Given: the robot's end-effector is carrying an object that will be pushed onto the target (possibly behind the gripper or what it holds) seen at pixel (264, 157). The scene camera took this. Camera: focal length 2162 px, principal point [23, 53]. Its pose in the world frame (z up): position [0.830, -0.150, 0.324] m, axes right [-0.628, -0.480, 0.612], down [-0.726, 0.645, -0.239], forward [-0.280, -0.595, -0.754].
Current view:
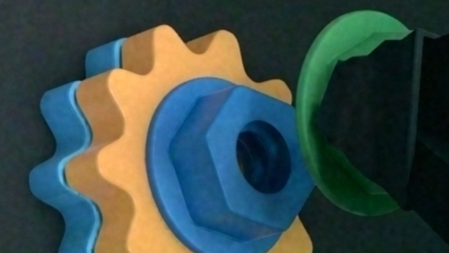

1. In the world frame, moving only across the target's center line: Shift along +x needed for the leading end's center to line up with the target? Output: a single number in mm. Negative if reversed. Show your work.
Move down in the image ≈ 2.5 mm, along [-0.85, 0.53, 0.00]
Move farther from the camera ≈ -1.4 mm, along [-0.53, -0.85, 0.00]
x: 2.5 × -0.85 + -1.4 × -0.53 = -1.4 mm
So: -1.4
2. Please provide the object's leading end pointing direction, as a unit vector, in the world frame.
[0.15, -0.12, -0.98]
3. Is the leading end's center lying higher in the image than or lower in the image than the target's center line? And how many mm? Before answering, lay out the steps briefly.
Leading end at [363, 113], target at [264, 157]
Gap along the axis ≈ 23.6 mm
Pushed straight on, it lands at [265, 142]
Its miss has a component of 14.3 px up in the image
Scale that way ≈ 5.7 px/mm
Offset = 14.3 / 5.7 = 2.5 mm
So: higher, 2.5 mm
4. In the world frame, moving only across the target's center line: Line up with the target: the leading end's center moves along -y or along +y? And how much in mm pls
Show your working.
Move down in the image ≈ 2.5 mm, along [-0.85, 0.53, 0.00]
Move farther from the camera ≈ -1.4 mm, along [-0.53, -0.85, 0.00]
y: 2.5 × 0.53 + -1.4 × -0.85 = 2.5 mm
So: +y, 2.5 mm
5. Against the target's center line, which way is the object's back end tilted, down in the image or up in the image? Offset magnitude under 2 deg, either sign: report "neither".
down
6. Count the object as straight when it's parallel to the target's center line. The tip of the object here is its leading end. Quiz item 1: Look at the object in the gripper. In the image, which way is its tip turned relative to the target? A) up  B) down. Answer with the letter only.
A
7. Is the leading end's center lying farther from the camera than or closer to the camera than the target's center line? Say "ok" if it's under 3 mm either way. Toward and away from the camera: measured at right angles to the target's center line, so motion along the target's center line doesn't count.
ok
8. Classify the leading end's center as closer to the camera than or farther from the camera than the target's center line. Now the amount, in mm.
farther, 1.4 mm
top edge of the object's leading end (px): [348, 12]
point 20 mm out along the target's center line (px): [347, 133]
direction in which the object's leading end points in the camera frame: [-0.64, 0.04, 0.77]
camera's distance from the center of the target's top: 38.4 cm
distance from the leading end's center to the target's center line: 2.9 mm
